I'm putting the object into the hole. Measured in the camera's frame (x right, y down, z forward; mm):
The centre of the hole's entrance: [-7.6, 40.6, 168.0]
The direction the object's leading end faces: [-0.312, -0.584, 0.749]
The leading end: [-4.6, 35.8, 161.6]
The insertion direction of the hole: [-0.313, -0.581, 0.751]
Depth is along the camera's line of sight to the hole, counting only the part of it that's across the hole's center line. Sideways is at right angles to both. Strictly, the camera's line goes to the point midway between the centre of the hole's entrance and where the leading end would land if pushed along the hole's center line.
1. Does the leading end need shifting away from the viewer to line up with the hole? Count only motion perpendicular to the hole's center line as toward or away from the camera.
Yes
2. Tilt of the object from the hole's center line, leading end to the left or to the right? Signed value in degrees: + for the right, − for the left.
0
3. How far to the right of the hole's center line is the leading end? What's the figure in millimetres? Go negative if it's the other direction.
4
